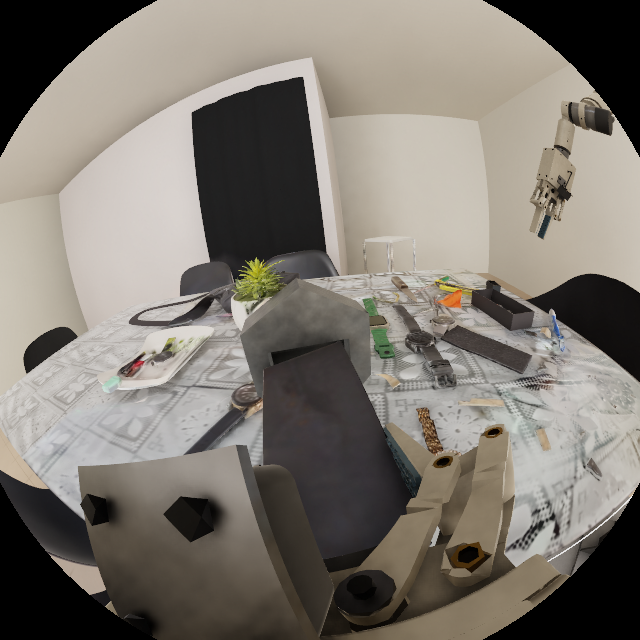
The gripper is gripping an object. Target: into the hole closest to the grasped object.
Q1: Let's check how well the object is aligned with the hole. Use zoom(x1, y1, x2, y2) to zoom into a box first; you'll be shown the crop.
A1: zoom(120, 250, 430, 560)
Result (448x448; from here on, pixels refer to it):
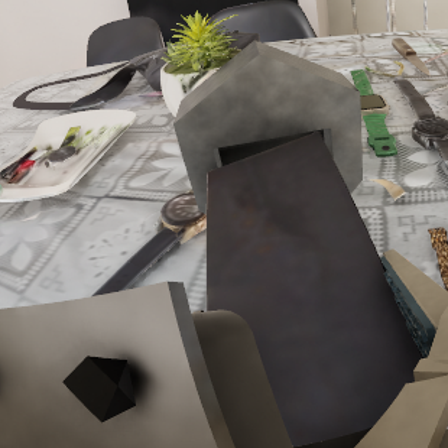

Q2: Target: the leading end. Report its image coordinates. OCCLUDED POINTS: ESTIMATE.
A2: (268, 166)

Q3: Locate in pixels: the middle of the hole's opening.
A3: (275, 156)

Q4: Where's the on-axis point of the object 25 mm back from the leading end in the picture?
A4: (274, 195)

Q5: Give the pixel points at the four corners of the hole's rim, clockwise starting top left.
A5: (212, 148), (331, 127), (333, 162), (221, 182)

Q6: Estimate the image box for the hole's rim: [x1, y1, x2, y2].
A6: [212, 127, 333, 182]

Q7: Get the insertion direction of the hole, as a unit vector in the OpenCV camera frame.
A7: [-0.16, -0.36, 0.92]

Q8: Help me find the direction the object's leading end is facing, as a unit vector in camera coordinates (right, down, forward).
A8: [-0.16, -0.45, 0.88]

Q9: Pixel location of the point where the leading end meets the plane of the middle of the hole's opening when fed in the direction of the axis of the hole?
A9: (267, 160)

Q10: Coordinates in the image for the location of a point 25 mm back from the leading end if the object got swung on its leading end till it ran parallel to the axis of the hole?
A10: (274, 192)

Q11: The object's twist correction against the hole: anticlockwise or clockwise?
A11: The twist correction is clockwise.

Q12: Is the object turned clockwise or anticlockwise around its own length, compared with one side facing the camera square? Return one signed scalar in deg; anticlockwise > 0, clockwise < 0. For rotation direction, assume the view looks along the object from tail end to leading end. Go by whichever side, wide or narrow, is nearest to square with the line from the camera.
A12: 12

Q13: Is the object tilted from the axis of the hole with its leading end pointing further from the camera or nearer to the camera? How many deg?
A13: 5° nearer

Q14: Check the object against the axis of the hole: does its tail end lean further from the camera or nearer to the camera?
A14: further

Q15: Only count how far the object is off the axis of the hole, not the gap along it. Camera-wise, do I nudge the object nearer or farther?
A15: nearer

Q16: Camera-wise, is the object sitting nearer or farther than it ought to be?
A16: farther

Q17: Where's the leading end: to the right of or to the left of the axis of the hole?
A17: left

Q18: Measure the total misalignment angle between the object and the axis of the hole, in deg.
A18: 5
